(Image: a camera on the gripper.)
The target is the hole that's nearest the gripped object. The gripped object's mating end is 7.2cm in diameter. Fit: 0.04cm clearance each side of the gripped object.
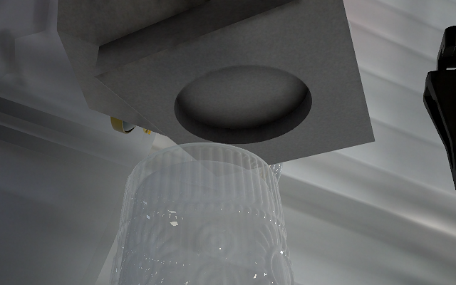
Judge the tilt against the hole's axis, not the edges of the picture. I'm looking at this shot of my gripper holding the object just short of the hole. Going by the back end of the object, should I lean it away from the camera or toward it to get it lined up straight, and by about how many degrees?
Away from the camera, 6°
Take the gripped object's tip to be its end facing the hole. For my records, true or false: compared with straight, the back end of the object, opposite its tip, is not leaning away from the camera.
True
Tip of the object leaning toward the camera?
No
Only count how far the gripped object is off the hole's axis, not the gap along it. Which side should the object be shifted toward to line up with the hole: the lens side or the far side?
the lens side
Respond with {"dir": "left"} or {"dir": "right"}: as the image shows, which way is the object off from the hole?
{"dir": "left"}
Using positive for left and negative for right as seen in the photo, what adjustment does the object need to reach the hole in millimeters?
-21.8 mm
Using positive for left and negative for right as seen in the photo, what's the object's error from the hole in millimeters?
+21.8 mm
